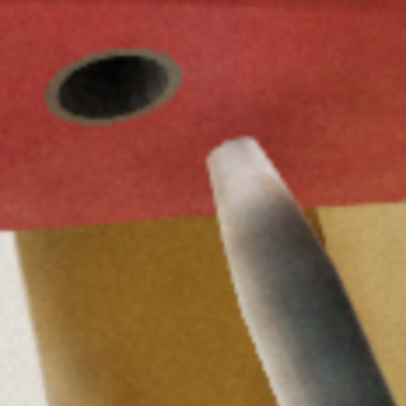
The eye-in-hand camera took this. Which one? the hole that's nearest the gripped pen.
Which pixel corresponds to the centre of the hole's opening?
(113, 88)
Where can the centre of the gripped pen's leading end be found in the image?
(231, 152)
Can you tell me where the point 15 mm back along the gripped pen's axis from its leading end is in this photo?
(282, 273)
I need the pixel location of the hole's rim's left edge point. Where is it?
(58, 102)
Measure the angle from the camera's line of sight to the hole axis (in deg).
58
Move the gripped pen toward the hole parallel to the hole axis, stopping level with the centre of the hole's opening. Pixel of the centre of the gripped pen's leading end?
(225, 126)
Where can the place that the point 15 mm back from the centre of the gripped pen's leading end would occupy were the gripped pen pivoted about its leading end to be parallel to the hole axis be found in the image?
(265, 278)
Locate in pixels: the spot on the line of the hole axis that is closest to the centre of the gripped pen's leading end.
(119, 117)
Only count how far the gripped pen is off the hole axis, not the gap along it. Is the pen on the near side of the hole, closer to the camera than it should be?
No
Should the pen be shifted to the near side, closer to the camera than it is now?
Yes
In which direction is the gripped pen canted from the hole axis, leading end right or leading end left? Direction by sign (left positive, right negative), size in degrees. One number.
7
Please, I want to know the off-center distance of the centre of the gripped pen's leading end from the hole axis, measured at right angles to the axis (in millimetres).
16.9
